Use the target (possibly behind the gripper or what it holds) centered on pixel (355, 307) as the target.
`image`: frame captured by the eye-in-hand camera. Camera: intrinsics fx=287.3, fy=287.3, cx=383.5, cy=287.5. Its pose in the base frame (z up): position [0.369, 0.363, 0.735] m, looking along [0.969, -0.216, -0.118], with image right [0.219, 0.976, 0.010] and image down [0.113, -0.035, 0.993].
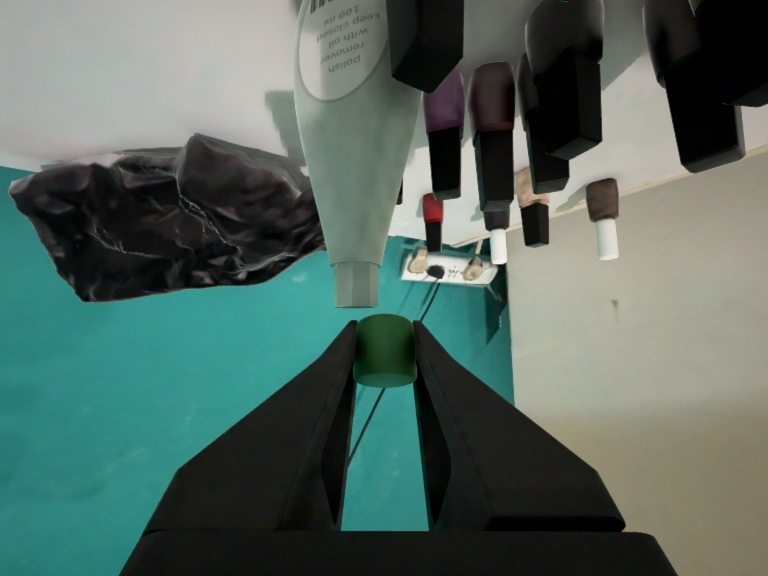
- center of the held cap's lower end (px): [384, 325]
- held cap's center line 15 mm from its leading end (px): [384, 362]
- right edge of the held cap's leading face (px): [413, 325]
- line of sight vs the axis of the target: 87°
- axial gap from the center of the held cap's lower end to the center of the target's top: 7.2 mm
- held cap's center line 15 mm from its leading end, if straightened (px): [385, 363]

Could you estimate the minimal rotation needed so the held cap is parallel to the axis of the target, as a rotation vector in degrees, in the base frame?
[5, 25, 0]

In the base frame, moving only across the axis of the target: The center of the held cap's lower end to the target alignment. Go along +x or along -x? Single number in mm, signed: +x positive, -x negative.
-1.8

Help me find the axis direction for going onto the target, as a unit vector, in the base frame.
[0.00, 0.00, -1.00]

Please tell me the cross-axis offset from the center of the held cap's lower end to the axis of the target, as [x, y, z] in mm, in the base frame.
[-1.8, -11.5, 0.0]

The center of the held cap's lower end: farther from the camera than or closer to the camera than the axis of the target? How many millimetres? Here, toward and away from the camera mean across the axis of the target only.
Hard to tell from this view: somewhere between 19.0 mm closer and 5.0 mm farther. I'd look again from closer, or from another side.

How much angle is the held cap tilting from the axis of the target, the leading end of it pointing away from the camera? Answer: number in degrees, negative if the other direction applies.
26
